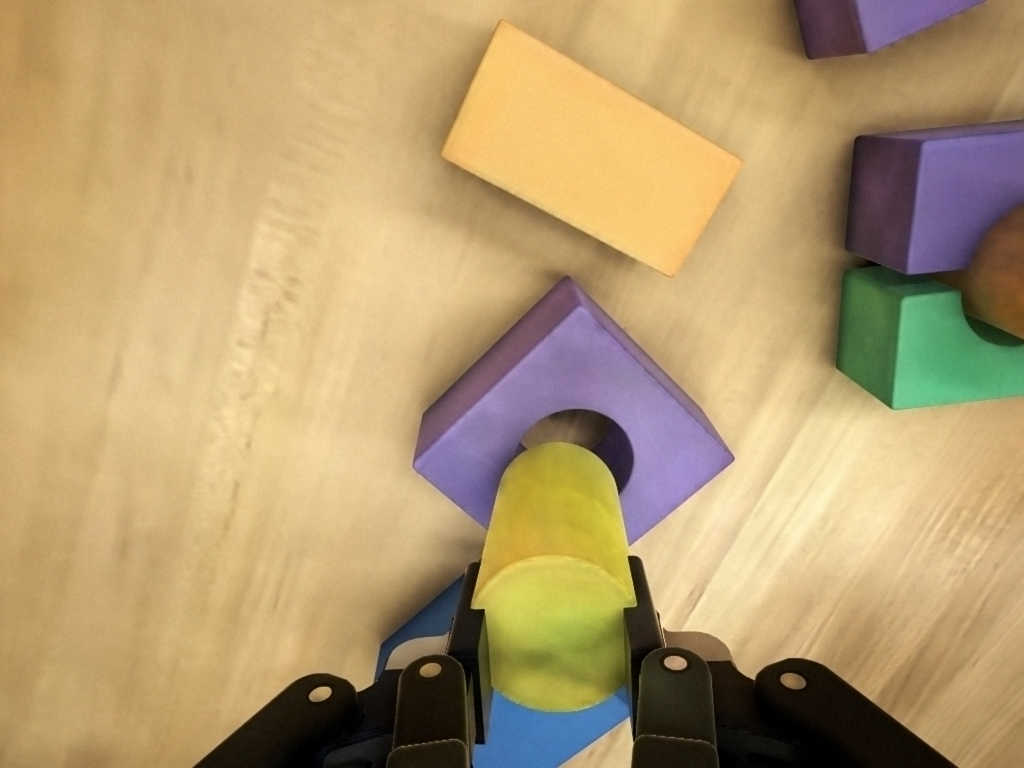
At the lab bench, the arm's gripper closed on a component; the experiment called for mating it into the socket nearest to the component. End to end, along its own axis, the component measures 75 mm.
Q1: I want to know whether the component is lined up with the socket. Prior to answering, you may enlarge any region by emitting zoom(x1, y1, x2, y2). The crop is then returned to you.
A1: zoom(330, 298, 800, 768)
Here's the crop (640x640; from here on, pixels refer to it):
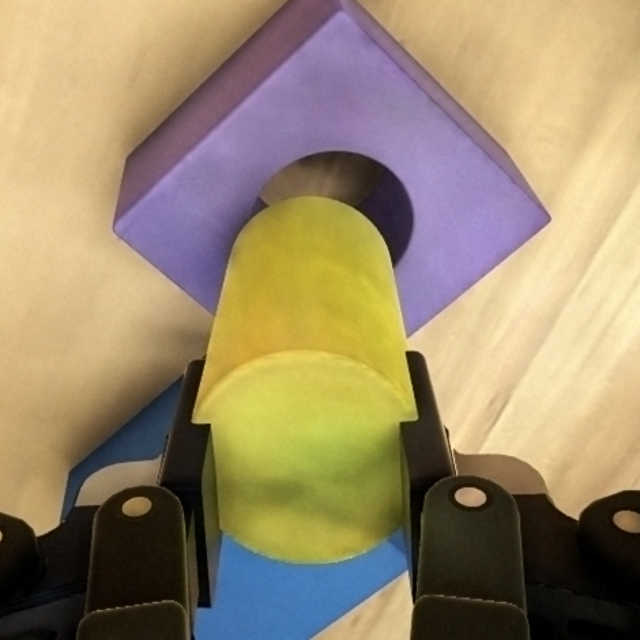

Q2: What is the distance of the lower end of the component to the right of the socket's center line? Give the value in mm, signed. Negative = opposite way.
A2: -7.3

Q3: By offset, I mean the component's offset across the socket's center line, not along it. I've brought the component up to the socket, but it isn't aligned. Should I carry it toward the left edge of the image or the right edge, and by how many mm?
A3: The right edge, 7.3 mm

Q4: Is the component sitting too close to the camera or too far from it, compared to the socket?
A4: Too far

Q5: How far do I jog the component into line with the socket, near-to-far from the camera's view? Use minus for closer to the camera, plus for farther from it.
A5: -7.1 mm

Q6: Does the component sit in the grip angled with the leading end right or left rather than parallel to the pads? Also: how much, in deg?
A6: Right, 0.3 deg

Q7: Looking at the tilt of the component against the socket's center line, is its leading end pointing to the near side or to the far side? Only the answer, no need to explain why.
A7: Far side

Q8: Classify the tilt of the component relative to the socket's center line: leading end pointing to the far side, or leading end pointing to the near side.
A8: Far side

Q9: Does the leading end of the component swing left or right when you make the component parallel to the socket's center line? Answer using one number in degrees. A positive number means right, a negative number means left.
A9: -4.1
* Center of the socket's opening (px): (331, 225)
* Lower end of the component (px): (309, 272)
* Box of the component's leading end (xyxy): [229, 195, 391, 345]
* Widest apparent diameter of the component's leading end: 163 px
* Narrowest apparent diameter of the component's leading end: 150 px
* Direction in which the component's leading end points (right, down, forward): [0.07, -0.24, 0.97]
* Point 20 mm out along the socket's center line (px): (342, 270)
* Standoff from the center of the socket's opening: 7.1 mm
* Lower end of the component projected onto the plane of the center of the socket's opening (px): (307, 256)
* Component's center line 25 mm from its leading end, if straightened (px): (320, 335)
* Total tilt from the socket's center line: 10.0 deg
